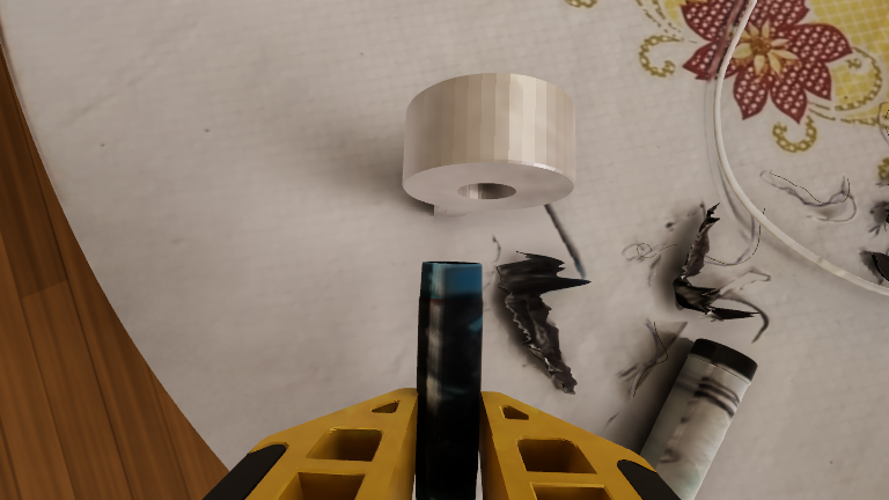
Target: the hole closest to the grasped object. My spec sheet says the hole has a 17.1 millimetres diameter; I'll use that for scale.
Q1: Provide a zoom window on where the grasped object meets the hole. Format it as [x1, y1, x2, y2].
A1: [200, 10, 690, 500]
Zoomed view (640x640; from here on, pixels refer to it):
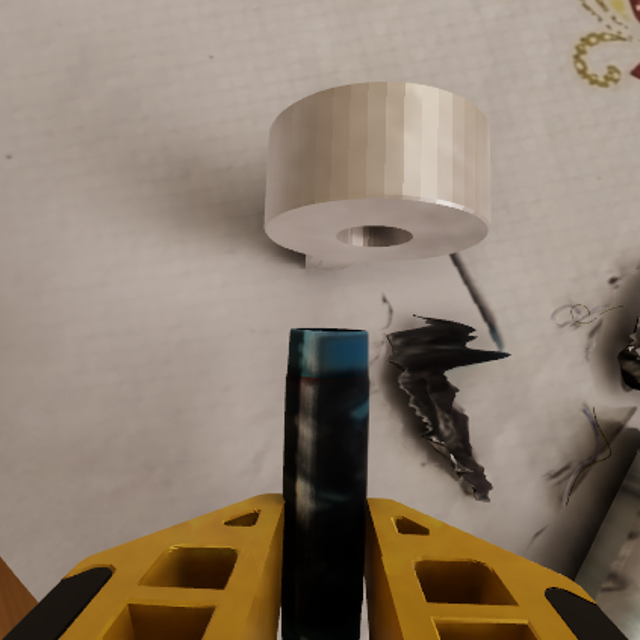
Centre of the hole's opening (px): (374,237)
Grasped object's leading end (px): (329,329)
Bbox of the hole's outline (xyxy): [335, 225, 412, 247]
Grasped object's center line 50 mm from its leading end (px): (321,594)
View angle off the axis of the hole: 74°
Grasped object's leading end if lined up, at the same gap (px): (371,336)
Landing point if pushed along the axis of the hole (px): (333,214)

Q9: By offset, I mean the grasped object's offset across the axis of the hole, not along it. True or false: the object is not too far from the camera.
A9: True

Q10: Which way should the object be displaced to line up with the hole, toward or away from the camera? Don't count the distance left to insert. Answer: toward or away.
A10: away

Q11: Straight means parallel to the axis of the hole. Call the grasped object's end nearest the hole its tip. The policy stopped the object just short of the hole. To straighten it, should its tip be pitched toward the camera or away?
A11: Its tip should be pitched away from the camera.

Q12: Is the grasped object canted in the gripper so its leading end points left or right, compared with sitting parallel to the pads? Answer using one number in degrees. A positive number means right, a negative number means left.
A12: 0
